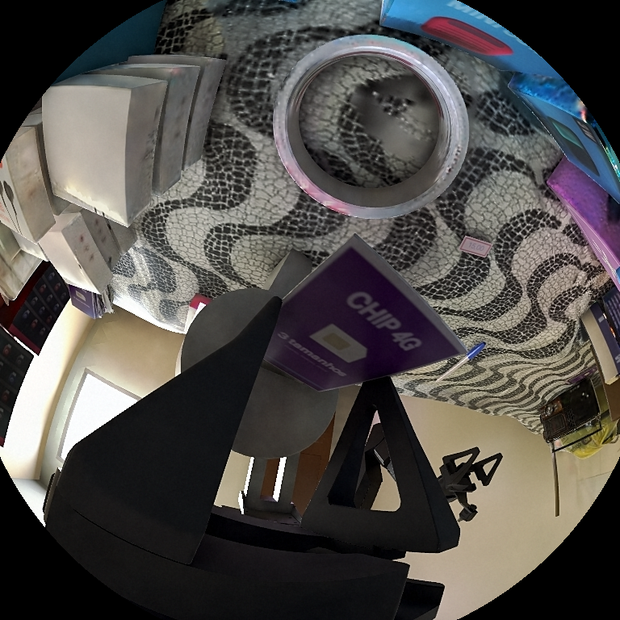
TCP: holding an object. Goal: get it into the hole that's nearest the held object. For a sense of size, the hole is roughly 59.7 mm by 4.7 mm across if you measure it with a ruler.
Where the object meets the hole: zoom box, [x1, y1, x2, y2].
[80, 180, 440, 540]
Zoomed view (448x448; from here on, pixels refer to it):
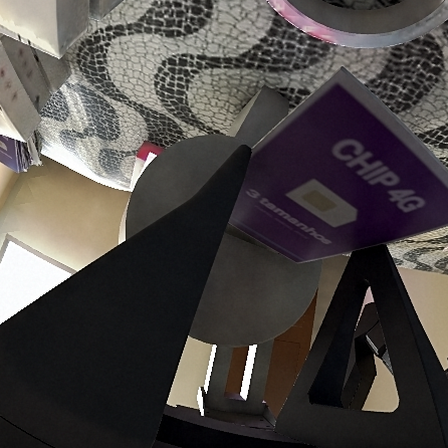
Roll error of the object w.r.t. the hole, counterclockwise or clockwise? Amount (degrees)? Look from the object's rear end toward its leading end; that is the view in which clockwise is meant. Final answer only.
10° clockwise
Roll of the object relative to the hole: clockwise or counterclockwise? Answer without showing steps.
clockwise
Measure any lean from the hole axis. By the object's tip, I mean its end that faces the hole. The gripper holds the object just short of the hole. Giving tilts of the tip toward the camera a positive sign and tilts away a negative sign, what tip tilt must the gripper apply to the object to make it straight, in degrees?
+4°
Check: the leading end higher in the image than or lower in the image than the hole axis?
lower
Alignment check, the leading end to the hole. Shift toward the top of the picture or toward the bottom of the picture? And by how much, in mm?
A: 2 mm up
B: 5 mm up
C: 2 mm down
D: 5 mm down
A
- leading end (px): [250, 234]
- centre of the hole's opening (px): [239, 233]
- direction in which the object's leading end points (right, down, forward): [-0.54, 0.38, 0.75]
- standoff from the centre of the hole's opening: 8 mm
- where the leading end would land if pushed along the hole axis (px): [242, 237]
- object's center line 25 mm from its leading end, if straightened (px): [281, 220]
